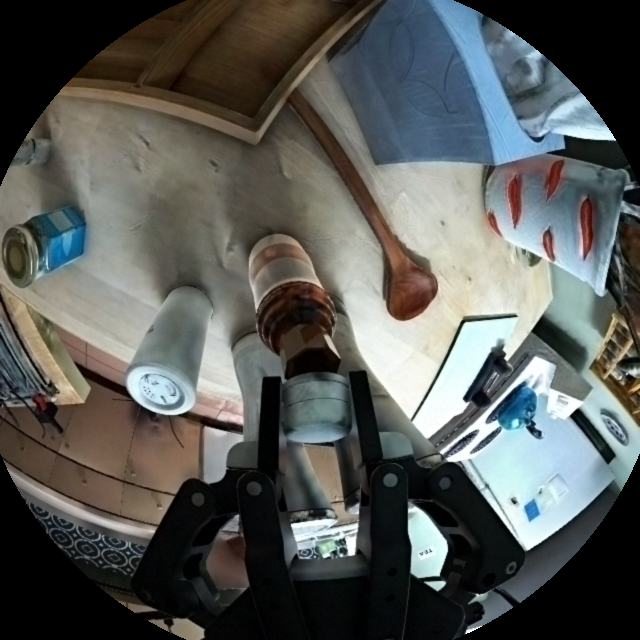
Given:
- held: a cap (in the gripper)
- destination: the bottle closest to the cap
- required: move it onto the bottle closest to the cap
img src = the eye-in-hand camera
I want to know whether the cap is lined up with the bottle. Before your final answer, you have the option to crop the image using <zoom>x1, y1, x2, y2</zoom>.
<zoom>220, 310, 370, 460</zoom>
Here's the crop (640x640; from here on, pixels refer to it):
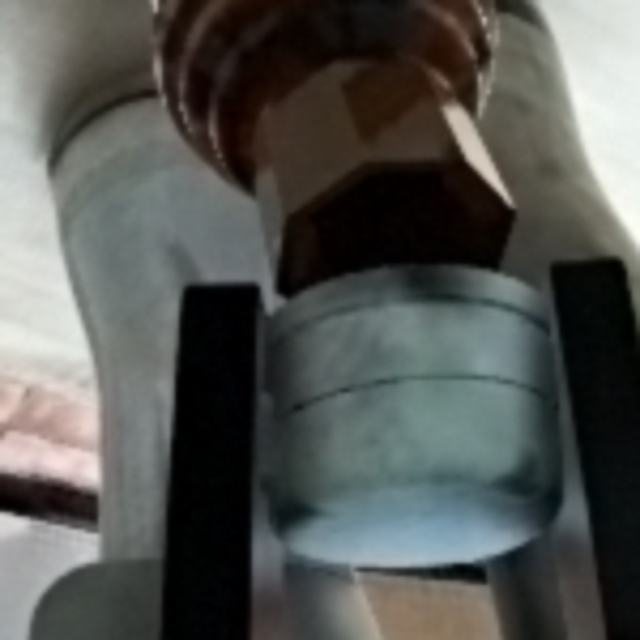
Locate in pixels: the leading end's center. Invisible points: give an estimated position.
[407, 338]
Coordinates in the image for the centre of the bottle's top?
[396, 252]
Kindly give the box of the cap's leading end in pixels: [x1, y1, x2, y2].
[258, 260, 556, 398]
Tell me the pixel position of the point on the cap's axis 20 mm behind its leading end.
[419, 530]
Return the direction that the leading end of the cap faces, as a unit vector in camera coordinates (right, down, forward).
[-0.06, -0.72, 0.69]
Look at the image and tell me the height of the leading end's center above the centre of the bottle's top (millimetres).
3.9 mm
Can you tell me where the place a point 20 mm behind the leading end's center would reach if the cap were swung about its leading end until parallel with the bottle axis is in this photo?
[463, 503]
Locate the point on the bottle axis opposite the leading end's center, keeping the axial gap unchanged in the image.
[406, 280]
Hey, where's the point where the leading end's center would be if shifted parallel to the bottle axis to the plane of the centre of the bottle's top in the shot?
[398, 310]
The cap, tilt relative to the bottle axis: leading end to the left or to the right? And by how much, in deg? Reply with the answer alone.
Right, 13°
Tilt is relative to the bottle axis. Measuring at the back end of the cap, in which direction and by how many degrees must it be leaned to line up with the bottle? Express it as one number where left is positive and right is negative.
-13°
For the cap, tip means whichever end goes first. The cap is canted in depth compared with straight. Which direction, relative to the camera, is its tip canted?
Toward the camera
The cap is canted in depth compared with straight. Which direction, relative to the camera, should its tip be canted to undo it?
Away from the camera
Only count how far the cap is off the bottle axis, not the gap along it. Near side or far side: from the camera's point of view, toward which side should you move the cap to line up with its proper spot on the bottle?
Near side
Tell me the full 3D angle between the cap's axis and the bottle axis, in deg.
17°
